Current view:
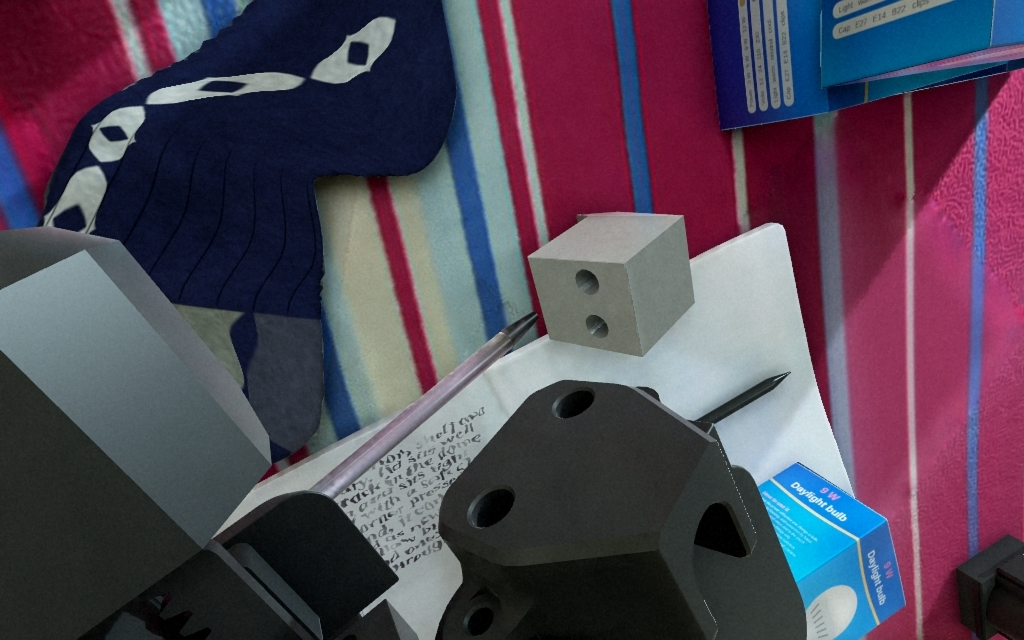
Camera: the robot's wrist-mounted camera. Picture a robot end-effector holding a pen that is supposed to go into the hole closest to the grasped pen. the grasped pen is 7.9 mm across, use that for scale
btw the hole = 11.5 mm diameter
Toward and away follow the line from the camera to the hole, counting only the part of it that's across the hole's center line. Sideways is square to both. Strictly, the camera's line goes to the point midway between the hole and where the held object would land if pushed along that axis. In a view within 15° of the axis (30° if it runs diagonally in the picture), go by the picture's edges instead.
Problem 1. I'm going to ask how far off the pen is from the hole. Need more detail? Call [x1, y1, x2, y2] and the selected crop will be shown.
[470, 190, 660, 380]
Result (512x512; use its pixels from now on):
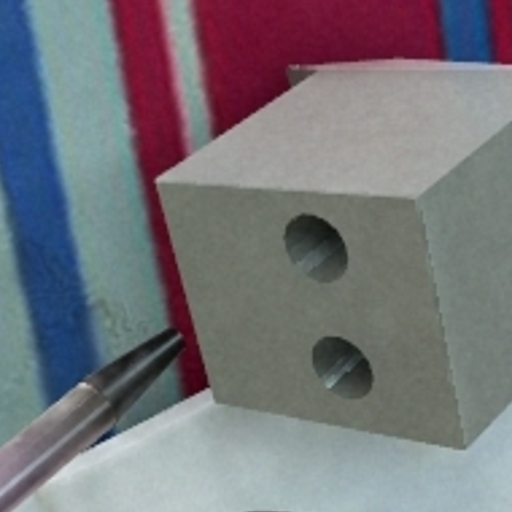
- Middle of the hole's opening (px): (315, 248)
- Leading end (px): (180, 334)
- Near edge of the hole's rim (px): (338, 231)
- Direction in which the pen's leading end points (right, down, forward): [0.70, -0.57, 0.42]
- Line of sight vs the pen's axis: 62°
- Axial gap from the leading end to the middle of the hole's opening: 26.9 mm
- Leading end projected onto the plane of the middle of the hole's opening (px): (288, 250)
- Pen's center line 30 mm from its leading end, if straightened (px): (39, 443)
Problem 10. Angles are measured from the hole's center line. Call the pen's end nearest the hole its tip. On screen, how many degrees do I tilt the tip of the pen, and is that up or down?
2°, down
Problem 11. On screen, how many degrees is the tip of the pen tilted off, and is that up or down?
2°, up
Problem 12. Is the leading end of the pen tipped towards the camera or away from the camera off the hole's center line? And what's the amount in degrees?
Towards, 11°
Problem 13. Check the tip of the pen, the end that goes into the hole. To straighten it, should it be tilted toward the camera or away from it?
Away from it
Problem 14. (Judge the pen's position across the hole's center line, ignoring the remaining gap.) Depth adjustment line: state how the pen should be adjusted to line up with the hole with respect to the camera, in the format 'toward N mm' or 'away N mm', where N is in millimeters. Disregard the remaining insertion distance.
toward 4.9 mm
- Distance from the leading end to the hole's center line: 5.5 mm
